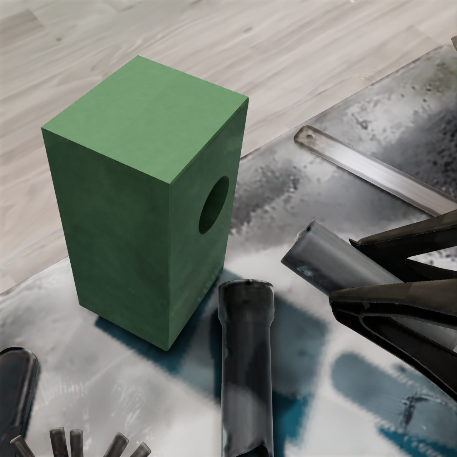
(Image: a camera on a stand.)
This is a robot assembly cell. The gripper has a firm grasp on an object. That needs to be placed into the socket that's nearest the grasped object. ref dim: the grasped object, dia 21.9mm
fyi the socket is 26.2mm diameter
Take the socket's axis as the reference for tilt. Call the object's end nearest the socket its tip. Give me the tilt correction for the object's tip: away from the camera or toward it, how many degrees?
Away from the camera, 6.6°
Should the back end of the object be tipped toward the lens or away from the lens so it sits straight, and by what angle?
Toward the lens, 6.6°
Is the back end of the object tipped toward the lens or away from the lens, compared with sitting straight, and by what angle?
Away from the lens, 6.6°
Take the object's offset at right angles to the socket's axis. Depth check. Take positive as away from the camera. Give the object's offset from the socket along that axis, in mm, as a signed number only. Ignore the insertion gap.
+3.1
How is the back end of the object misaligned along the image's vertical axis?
Tilted down
